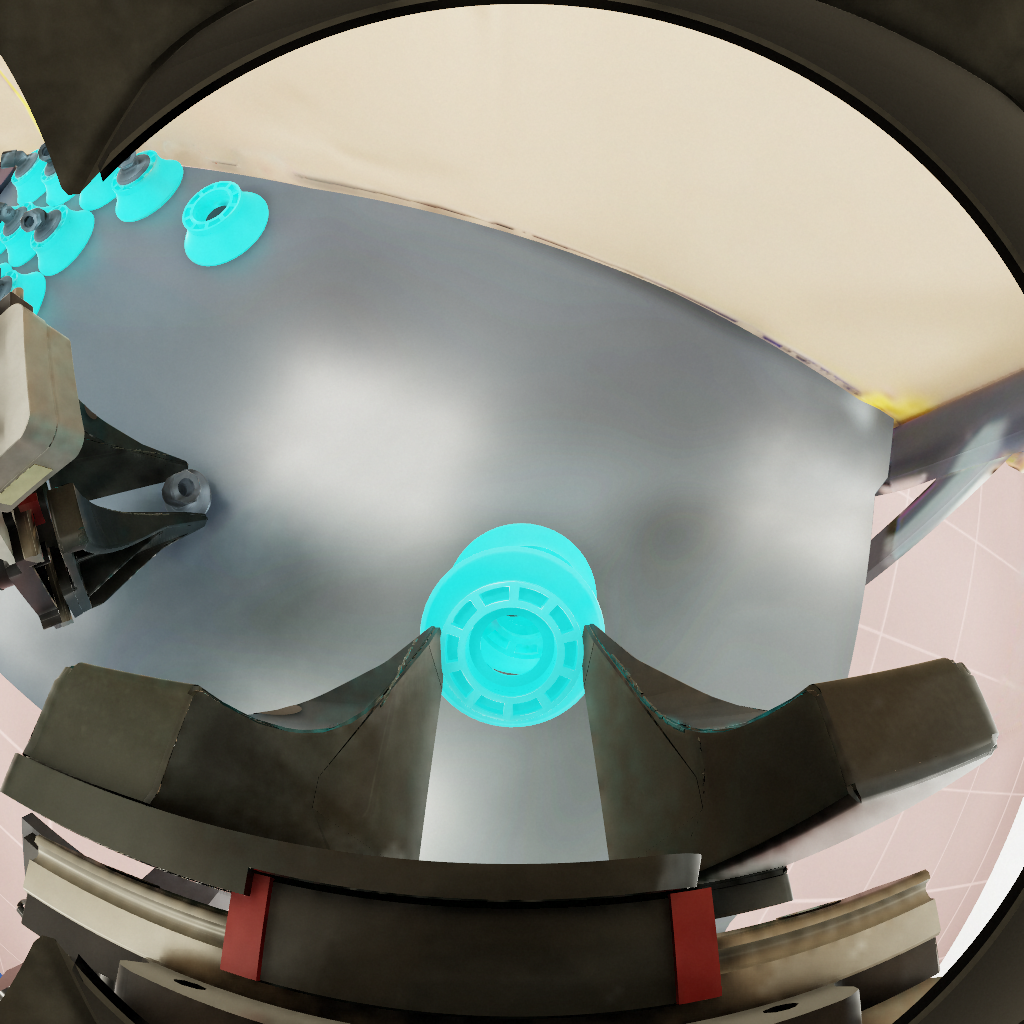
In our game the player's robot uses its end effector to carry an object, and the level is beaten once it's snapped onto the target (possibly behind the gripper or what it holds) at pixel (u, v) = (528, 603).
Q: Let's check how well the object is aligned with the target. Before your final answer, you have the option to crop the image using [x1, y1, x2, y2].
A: [390, 490, 670, 770]
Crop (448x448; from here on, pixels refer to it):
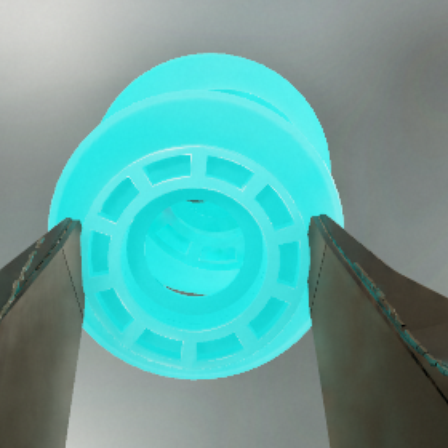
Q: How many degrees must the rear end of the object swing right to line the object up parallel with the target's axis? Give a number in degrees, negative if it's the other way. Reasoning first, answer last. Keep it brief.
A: Leading end at [195, 237]
20 mm back along its center line: [194, 255]
If it were straight, that would be at [204, 252]
The difference has a component of 9.8 px left
At about 5.34 px/mm, that's 9.8 / 5.34 = 1.8 mm
Its rear end leans asin(1.8 / 20) = 5° that way, so its leading end points right
Final answer: 5
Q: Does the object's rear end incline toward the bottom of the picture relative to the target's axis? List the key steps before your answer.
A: Leading end at [195, 237]
20 mm back along its center line: [194, 255]
If it were straight, that would be at [204, 252]
The difference has a component of 3.2 px toward the bottom of the picture
At about 5.23 px/mm, that's 3.2 / 5.23 = 0.6 mm
Its rear end leans asin(0.6 / 20) = 2° that way, so its leading end points toward the top of the picture
Final answer: Yes
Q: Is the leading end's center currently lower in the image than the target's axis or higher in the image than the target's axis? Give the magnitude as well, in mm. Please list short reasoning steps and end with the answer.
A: Leading end at [195, 237], target at [222, 181]
Gap along the axis ≈ 13.2 mm
Pushed straight on, it lands at [191, 230]
Its miss has a component of 48.9 px toward the bottom of the picture
Scale that way ≈ 4.35 px/mm
Offset = 48.9 / 4.35 = 11.2 mm
Final answer: 11.2 mm lower
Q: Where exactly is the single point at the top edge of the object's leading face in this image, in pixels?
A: [195, 89]
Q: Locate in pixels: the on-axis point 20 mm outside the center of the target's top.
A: [233, 187]
